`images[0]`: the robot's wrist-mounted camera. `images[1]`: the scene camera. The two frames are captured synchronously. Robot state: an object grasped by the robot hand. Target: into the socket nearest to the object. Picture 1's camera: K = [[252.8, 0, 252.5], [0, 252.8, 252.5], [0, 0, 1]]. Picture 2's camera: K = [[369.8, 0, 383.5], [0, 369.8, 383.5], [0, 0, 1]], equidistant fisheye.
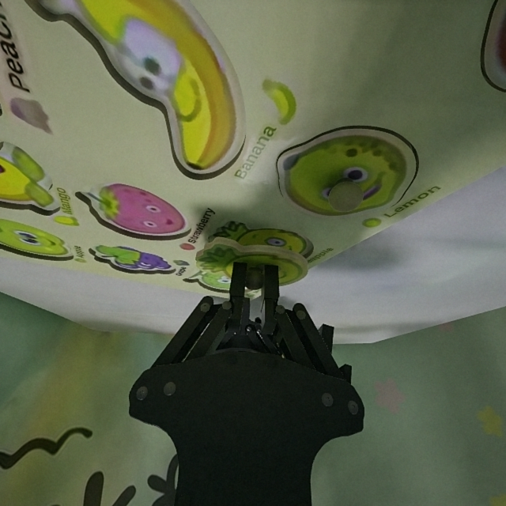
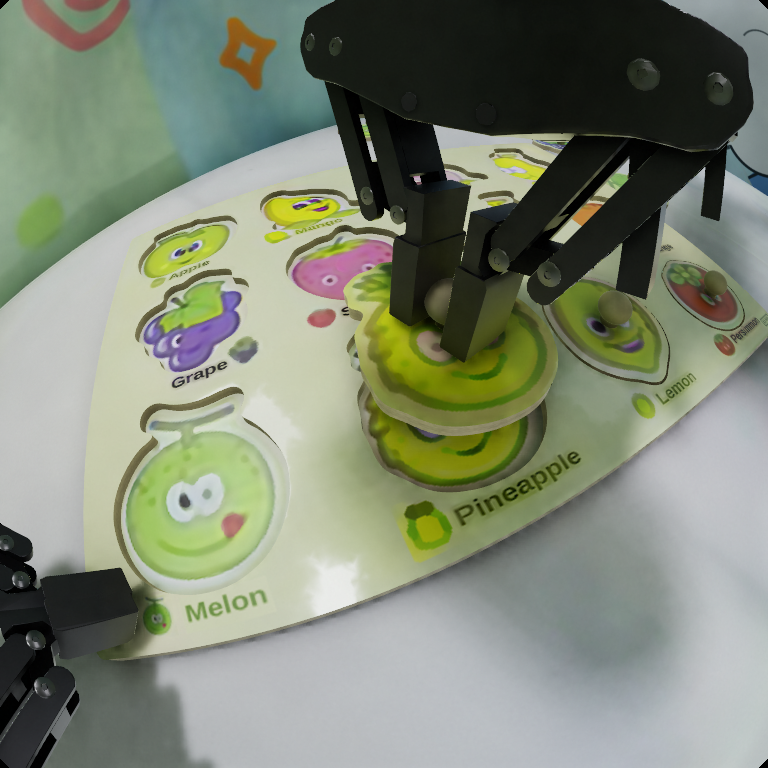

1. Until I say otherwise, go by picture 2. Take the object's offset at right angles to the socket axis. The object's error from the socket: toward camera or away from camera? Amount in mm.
Away from camera, 7.2 mm.

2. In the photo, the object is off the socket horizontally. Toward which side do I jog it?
The right side
